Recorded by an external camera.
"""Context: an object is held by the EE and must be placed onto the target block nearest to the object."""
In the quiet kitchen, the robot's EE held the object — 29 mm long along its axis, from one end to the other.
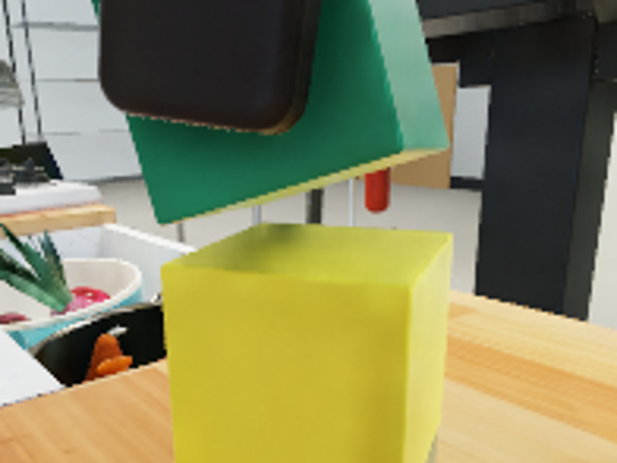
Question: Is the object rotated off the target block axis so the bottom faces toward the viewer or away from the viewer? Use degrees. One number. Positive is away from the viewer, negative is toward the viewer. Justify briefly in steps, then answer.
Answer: If it were straight, the object would be seen about 83° from end-on
It's seen about 92° from end-on
Its top leans 92 - 83 = 9° away from the viewer, so its bottom points toward the viewer
Answer: -9

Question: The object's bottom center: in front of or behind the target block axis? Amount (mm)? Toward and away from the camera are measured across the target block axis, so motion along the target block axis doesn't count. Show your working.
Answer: Bottom at [314, 185], target block at [318, 246]
Gap along the axis ≈ 7.5 mm
Pushed straight on, it lands at [314, 244]
Its miss has a component of 1.3 px away from the viewer
Scale that way ≈ 1.69 px/mm
Offset = 1.3 / 1.69 = 0.8 mm
Answer: 0.8 mm behind

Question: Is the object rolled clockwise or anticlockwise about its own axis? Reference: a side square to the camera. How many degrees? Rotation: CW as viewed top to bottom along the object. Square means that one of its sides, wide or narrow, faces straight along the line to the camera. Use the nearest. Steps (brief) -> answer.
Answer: Across its bottom, its midline runs from [216, 214] to [432, 150]
Square to the camera, that would run from [203, 217] to [431, 151]
So it's rolled about 20° clockwise
Answer: 20° clockwise

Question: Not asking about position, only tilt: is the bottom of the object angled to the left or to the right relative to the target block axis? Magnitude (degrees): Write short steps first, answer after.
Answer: Bottom at [314, 185]
10 mm back along its center line: [293, 105]
If it were straight, that would be at [314, 100]
The difference has a component of 21.3 px to the left
At about 8.29 px/mm, that's 21.3 / 8.29 = 2.6 mm
Its top leans asin(2.6 / 10) = 15° that way, so its bottom points to the right
Answer: 15° right

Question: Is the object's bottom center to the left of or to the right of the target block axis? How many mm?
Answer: 0.4 mm left

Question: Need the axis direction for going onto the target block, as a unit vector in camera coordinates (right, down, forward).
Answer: [0.03, 0.95, 0.30]

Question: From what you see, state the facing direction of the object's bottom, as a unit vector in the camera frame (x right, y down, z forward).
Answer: [0.27, 0.96, 0.12]
